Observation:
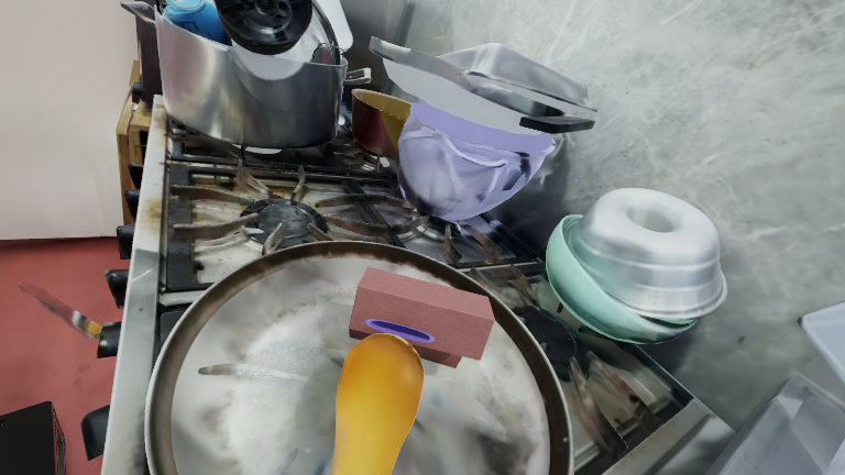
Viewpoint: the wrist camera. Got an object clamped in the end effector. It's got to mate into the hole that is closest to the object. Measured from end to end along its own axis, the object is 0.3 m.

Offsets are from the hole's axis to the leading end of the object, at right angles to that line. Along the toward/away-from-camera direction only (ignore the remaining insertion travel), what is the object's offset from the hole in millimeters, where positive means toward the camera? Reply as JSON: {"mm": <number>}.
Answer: {"mm": 2}
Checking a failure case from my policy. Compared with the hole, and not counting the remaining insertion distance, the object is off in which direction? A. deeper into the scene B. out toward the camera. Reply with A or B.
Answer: B
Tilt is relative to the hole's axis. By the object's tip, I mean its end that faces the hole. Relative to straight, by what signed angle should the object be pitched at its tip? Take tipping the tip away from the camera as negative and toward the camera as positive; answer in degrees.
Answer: -4°
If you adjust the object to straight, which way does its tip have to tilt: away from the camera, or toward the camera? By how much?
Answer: Away from the camera, 4 degrees
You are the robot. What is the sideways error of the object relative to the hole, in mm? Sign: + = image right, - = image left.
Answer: -4 mm
